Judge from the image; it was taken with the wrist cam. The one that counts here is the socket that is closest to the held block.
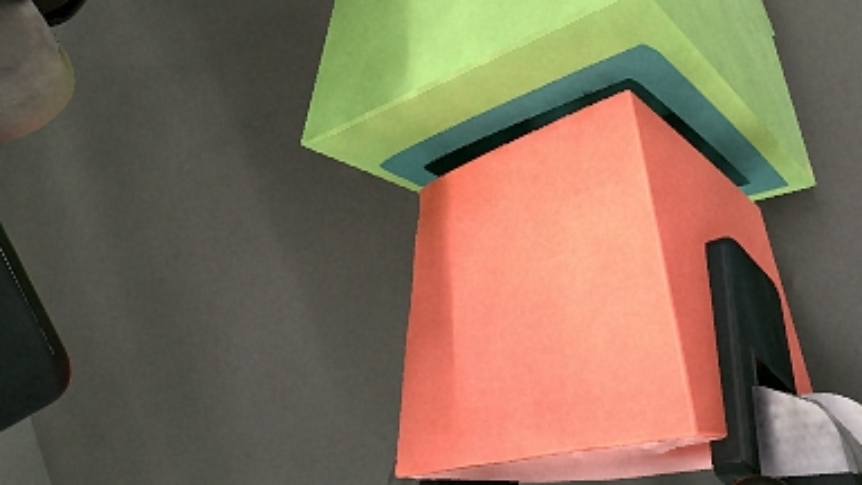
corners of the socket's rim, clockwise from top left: [408, 164], [634, 75], [753, 183], [562, 232]
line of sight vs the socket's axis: 66°
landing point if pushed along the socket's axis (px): [588, 167]
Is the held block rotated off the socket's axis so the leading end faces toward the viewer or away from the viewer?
away
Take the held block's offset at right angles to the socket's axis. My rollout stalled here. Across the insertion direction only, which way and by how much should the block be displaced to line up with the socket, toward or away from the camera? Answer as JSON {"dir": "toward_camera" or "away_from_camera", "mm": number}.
{"dir": "away_from_camera", "mm": 4.0}
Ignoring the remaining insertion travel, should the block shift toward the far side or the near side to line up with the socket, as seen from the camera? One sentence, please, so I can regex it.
It should shift toward the far side.
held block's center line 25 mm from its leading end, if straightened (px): [597, 302]
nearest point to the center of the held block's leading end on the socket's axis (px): [591, 202]
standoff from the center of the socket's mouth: 7.7 mm
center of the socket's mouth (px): [589, 174]
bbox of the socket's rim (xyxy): [408, 75, 753, 232]
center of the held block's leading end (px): [590, 196]
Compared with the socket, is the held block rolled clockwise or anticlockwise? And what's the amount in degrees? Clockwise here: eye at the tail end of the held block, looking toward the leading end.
1° anticlockwise
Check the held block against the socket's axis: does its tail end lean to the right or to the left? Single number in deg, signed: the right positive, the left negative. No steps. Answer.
0
